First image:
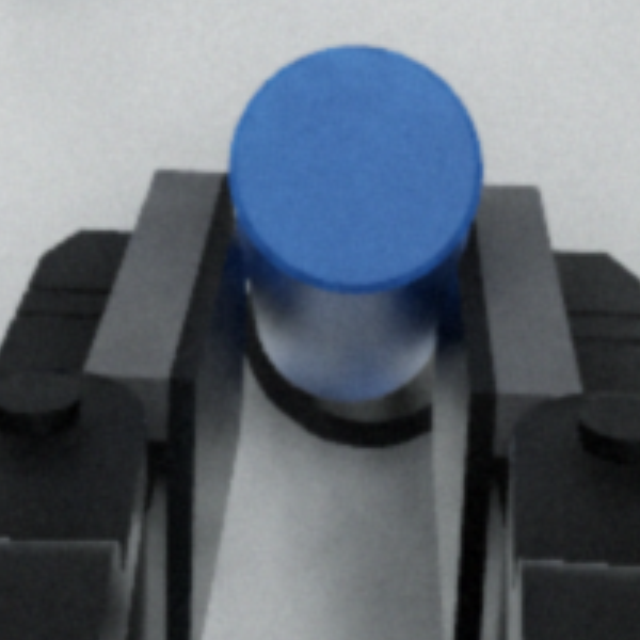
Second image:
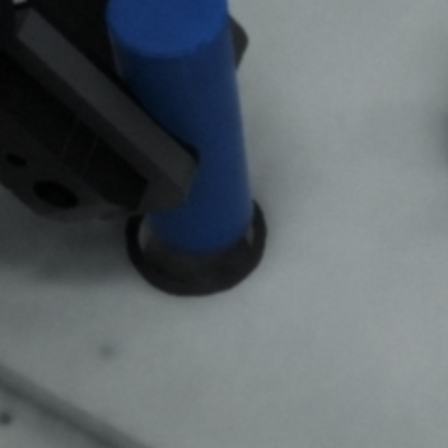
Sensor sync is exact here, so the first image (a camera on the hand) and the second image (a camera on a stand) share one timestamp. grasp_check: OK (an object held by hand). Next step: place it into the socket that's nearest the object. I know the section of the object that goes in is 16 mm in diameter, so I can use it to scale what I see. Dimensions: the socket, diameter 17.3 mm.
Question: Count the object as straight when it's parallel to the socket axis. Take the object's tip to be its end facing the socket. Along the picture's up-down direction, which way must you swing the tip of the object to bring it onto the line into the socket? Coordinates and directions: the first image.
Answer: Downward
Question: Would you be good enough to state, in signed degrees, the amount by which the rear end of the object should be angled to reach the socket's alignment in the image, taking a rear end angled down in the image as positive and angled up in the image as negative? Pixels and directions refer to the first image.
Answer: -3.7°
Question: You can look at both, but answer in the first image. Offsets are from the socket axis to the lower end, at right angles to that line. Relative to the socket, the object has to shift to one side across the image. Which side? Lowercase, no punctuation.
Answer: right
